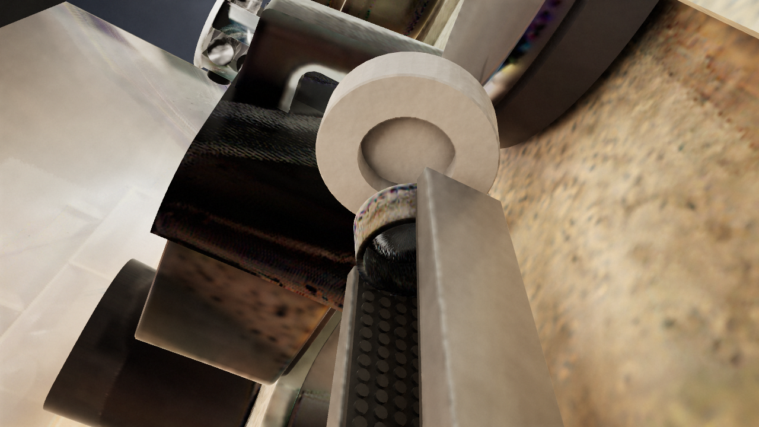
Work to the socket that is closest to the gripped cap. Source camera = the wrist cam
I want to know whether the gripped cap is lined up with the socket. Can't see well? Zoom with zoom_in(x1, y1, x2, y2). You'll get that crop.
zoom_in(290, 70, 510, 290)
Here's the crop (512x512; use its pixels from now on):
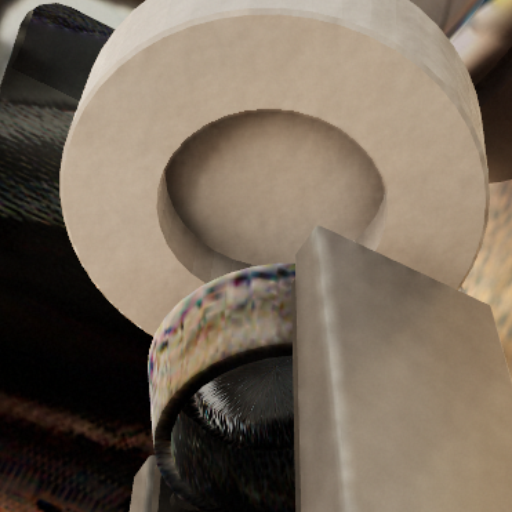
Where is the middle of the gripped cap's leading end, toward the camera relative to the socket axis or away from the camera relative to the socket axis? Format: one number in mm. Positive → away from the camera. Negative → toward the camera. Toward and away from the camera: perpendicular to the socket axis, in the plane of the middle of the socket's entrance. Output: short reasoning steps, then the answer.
Leading end at [273, 353], socket at [270, 211]
Gap along the axis ≈ 29.0 mm
Pushed straight in, it lands at [287, 214]
Its miss has a component of 1.9 px away from the camera
Scale that way ≈ 6.3 px/mm
Offset = 1.9 / 6.3 = 0.3 mm
Final answer: +0.3
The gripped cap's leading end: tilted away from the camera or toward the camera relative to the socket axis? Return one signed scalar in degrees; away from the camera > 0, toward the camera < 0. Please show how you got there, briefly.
Leading end at [273, 353]
10 mm back along its center line: [284, 416]
If it were straight, that would be at [268, 410]
The difference has a component of 5.4 px away from the camera
At about 6.74 px/mm, that's 5.4 / 6.74 = 0.8 mm
Its rear end leans asin(0.8 / 10) = 5° that way, so its leading end points toward the camera
Final answer: -5
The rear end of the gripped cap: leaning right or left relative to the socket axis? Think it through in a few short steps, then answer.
Leading end at [273, 353]
10 mm back along its center line: [284, 416]
If it were straight, that would be at [268, 410]
The difference has a component of 16.7 px right
At about 9.1 px/mm, that's 16.7 / 9.1 = 1.8 mm
Its rear end leans asin(1.8 / 10) = 10° that way, so its leading end points left
Final answer: Right
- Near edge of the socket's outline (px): [281, 108]
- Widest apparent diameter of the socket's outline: 231 px
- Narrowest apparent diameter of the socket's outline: 192 px
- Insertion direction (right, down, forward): [0.10, -0.62, 0.78]
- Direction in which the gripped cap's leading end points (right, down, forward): [-0.08, -0.69, 0.72]
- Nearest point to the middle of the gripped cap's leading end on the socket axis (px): [254, 348]
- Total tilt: 12°
